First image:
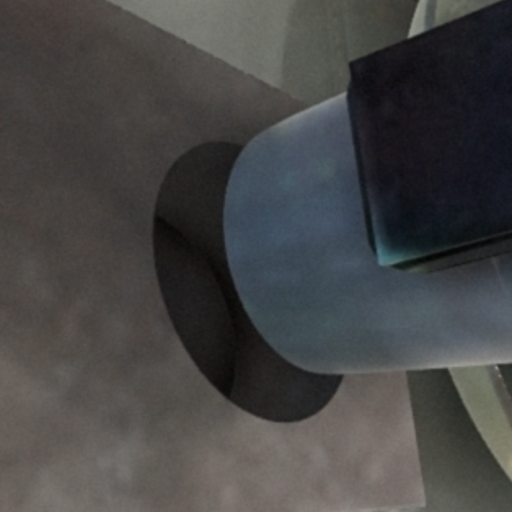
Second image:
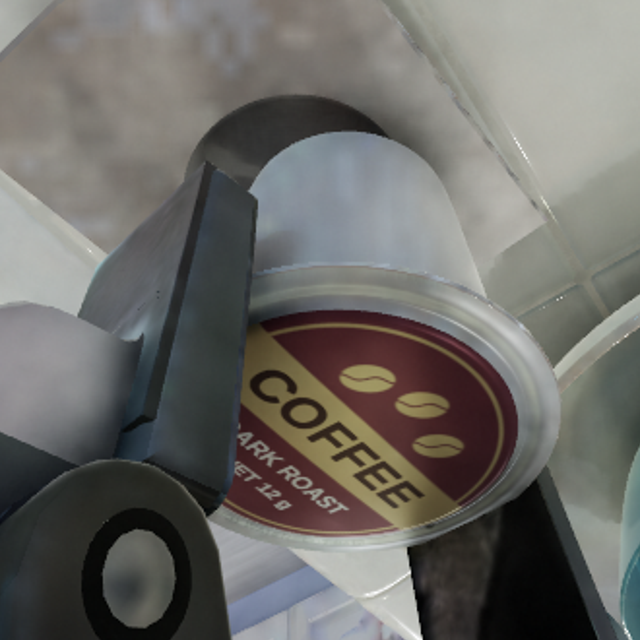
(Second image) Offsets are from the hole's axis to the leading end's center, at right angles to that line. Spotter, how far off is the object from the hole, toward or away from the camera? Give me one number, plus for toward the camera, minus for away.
-3 mm

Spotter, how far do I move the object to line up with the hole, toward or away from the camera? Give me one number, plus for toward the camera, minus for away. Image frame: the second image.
+3 mm

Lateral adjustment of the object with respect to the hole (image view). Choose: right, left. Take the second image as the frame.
Left

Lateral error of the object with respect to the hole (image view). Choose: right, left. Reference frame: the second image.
Right

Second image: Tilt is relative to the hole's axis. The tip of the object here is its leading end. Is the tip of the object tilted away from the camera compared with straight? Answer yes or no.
no

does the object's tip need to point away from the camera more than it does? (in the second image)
yes

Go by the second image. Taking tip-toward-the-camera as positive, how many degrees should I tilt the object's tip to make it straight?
-3.2 degrees

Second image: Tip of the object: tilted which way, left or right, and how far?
5.1° to the right
